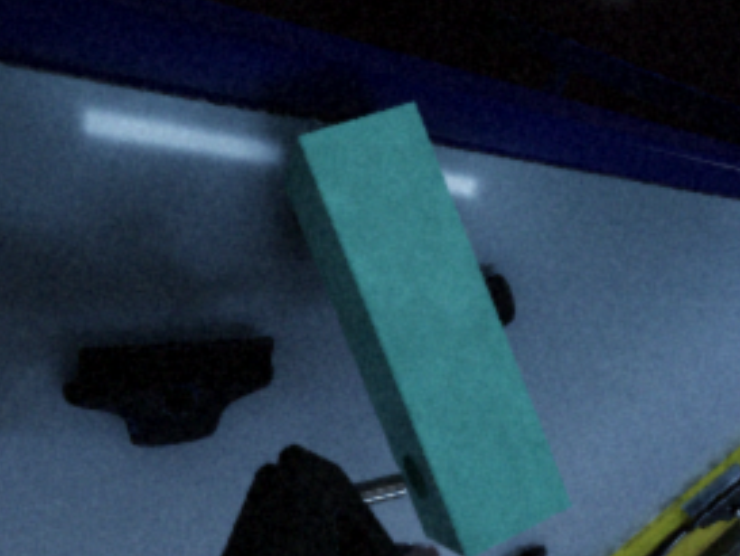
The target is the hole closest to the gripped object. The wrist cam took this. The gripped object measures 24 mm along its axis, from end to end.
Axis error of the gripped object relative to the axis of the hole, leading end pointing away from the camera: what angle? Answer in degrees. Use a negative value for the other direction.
-1
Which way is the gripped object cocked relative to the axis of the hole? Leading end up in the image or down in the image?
Down
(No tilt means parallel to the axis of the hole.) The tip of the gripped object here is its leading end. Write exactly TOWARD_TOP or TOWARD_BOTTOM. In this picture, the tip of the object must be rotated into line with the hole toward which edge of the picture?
TOWARD_TOP
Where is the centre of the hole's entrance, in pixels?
(414, 477)
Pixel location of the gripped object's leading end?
(404, 484)
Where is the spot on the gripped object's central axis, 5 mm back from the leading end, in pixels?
(380, 489)
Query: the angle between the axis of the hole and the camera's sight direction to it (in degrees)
74
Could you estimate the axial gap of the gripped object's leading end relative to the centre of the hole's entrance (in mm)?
2.1
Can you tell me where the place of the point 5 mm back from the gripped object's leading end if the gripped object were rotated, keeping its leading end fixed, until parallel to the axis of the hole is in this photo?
(382, 494)
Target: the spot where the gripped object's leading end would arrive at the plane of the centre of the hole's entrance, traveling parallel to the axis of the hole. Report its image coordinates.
(412, 479)
